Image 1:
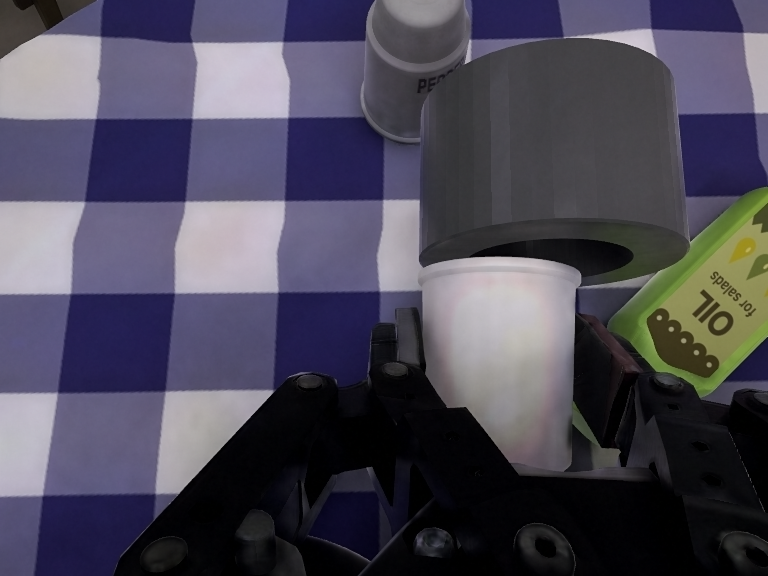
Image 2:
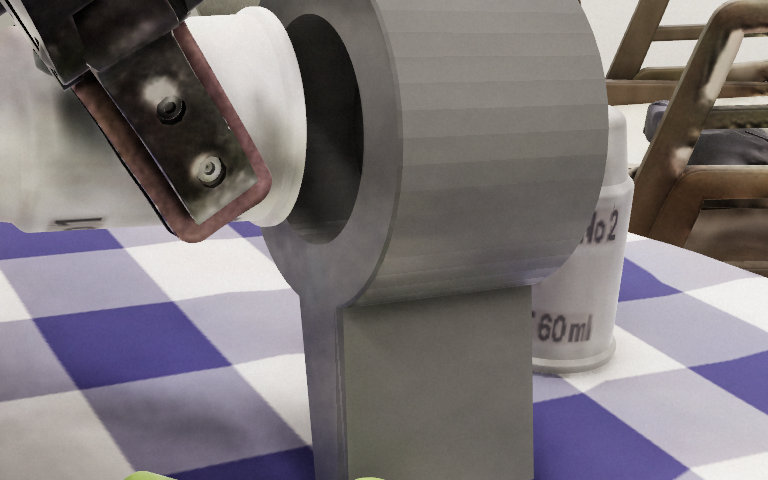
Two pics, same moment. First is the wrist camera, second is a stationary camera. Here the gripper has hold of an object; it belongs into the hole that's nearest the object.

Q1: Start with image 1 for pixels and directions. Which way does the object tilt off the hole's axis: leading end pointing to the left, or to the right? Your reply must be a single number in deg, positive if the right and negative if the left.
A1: 1
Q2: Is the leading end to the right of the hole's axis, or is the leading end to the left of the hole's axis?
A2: left
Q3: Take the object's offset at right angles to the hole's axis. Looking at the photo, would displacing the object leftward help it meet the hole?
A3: No
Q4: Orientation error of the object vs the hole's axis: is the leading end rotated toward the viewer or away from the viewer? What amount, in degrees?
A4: 1° toward
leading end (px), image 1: x=497, y=276
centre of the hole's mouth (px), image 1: x=545, y=262
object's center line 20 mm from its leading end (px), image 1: x=496, y=345
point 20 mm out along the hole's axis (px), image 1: x=548, y=331
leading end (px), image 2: x=263, y=117
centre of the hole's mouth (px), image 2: x=309, y=130
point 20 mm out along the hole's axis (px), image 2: x=216, y=134
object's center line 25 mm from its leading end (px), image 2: x=146, y=123
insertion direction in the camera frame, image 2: [0.87, -0.08, 0.48]
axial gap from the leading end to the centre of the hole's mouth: 4 mm
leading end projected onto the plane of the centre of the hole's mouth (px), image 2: x=281, y=117
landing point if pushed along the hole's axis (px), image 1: x=496, y=262
